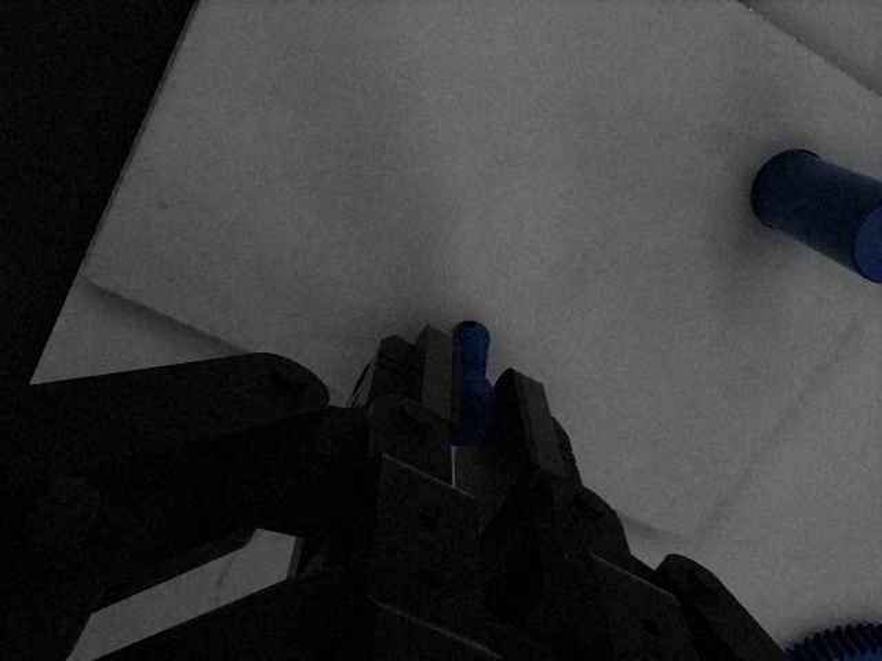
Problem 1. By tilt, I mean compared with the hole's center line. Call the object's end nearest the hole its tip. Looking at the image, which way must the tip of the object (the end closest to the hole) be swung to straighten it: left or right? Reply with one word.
left

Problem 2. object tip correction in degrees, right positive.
-14

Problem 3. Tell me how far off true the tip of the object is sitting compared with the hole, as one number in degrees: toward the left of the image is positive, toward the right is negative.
-14°
